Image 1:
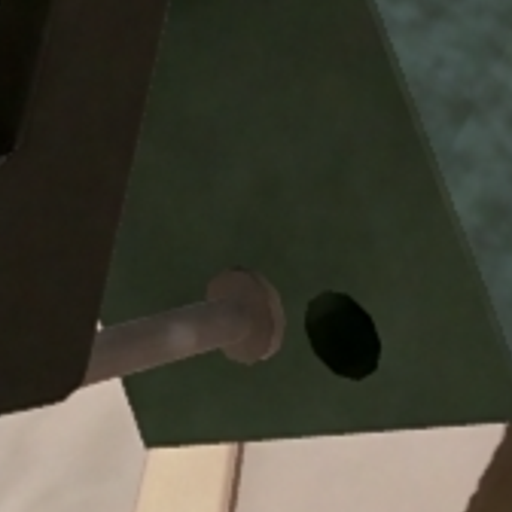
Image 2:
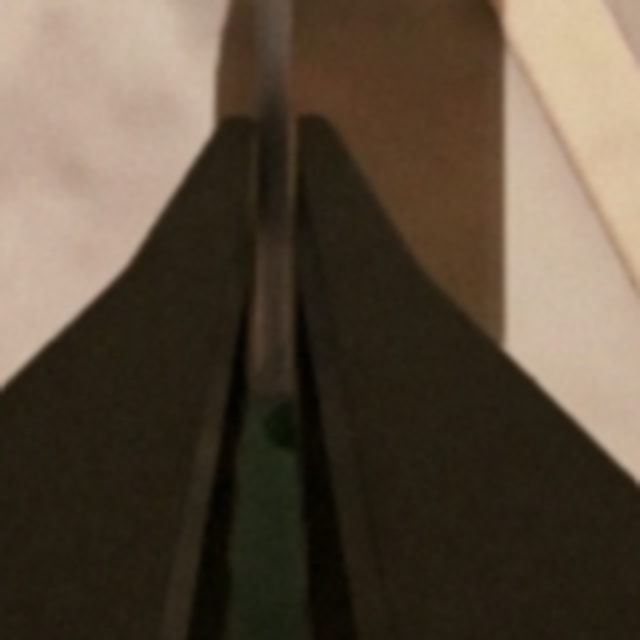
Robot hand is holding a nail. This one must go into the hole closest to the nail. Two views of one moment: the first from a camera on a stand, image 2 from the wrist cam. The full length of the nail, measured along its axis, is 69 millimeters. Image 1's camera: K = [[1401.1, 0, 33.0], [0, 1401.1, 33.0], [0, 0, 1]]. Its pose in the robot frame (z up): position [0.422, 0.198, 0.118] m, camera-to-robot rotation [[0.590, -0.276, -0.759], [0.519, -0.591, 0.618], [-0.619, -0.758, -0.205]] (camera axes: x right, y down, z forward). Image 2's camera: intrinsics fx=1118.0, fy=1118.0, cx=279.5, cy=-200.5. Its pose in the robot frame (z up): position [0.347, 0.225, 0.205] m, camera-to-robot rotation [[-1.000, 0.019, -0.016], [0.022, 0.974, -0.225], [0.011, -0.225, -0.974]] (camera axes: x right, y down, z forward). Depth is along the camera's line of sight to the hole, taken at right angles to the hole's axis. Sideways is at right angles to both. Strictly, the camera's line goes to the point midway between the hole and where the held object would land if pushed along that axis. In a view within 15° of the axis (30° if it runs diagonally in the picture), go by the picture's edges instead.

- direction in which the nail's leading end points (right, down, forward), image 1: [0.78, -0.07, 0.62]
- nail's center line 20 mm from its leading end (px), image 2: (272, 230)

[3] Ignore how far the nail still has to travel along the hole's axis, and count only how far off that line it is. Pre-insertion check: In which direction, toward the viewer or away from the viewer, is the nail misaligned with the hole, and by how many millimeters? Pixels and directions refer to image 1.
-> Toward the viewer, 4 mm

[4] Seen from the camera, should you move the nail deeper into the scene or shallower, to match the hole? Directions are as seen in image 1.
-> Deeper
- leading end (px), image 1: (249, 313)
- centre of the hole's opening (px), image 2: (295, 426)
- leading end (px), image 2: (272, 375)
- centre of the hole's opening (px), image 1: (341, 335)
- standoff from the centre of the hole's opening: 11 mm
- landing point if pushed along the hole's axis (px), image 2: (270, 464)
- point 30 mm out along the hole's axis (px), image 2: (300, 195)
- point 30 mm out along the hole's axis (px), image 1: (66, 490)
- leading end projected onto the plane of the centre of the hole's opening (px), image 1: (344, 264)
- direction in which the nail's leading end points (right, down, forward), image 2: [0.00, 0.94, 0.35]
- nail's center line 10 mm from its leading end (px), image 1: (150, 341)
